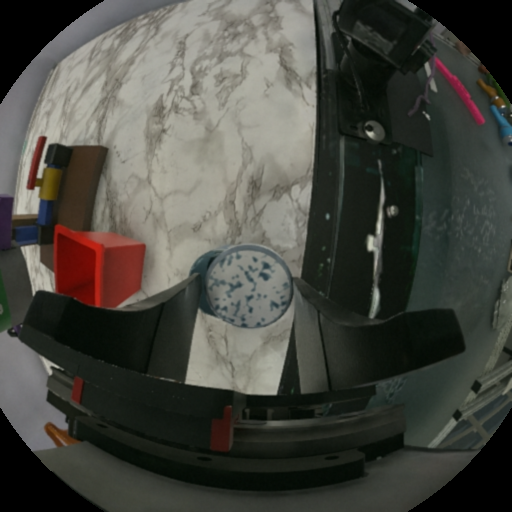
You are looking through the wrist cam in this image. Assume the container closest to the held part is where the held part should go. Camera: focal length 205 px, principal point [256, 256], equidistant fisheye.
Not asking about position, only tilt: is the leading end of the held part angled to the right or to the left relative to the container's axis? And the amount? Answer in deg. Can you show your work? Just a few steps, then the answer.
Leading end at [249, 286]
10 mm back along its center line: [248, 290]
If it were straight, that would be at [247, 290]
The difference has a component of 0.8 px to the right
At about 1.4 px/mm, that's 0.8 / 1.4 = 0.6 mm
Its back end leans asin(0.6 / 10) = 3° that way, so its leading end points to the left
Answer: Left, 3 degrees

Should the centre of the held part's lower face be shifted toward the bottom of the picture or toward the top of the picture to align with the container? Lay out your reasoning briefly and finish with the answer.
Leading end at [249, 286], container at [218, 287]
Gap along the axis ≈ 15.0 mm
Pushed straight on, it lands at [251, 280]
Its miss has a component of 8.3 px toward the top of the picture
Scale that way ≈ 1.14 px/mm
Offset = 8.3 / 1.14 = 7.3 mm
Answer: Down
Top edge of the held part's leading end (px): [249, 243]
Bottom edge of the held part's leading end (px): [249, 323]
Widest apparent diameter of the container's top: 67 px
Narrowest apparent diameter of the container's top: 60 px
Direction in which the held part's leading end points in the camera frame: [0.03, -0.19, 0.98]
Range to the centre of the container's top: 17.7 cm
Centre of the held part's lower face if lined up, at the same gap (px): [213, 293]
